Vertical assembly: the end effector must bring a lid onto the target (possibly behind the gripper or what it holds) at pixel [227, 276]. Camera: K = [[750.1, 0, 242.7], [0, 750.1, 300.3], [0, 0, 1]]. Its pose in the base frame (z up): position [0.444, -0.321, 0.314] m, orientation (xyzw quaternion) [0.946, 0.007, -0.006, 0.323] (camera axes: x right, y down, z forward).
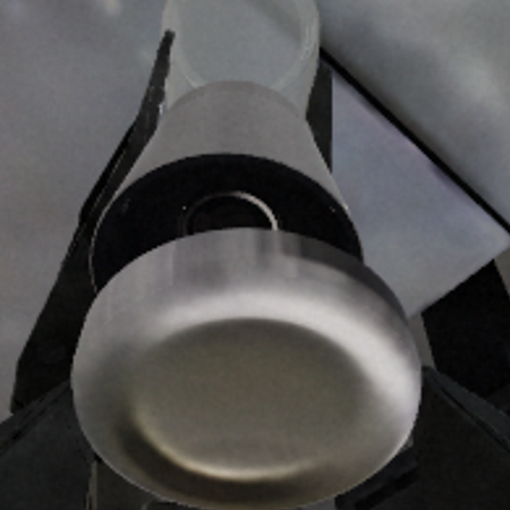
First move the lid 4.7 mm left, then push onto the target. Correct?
Yes. It's already straight, so go ahead.
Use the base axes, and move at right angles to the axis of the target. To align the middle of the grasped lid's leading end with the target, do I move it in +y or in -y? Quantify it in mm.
+y, 0.6 mm
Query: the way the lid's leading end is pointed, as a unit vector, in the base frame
[-0.02, 0.02, -1.00]
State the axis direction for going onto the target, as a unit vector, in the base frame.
[0.00, 0.00, -1.00]
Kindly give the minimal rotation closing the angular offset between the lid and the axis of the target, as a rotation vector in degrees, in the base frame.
[-1, -1, 0]
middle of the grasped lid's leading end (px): (246, 366)
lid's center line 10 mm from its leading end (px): (246, 404)
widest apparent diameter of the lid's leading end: 333 px
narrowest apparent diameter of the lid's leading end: 242 px
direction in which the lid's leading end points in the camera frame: [0.00, -0.63, 0.78]
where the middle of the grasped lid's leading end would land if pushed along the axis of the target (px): (248, 278)
